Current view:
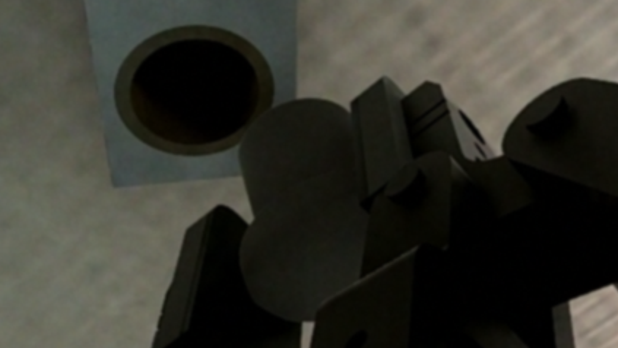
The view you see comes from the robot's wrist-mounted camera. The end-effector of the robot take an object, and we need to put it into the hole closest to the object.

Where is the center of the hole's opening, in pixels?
[195, 94]

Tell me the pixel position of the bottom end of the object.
[297, 141]

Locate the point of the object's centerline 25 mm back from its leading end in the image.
[339, 251]

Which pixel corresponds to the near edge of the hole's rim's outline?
[183, 39]

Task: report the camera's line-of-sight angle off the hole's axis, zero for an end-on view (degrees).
35 degrees

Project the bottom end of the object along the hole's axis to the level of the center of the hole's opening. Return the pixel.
[284, 89]

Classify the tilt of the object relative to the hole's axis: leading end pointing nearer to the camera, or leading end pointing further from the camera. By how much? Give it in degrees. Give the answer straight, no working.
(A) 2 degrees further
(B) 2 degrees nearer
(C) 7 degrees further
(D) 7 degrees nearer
D

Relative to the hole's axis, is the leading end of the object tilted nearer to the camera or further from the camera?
nearer

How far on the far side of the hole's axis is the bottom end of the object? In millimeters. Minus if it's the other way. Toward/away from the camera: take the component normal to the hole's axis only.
+2.4

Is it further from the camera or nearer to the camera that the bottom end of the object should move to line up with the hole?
nearer

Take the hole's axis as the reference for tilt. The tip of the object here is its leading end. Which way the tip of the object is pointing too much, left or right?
It points too much to the left.

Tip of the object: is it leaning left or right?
Left.

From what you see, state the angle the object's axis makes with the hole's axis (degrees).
9 degrees
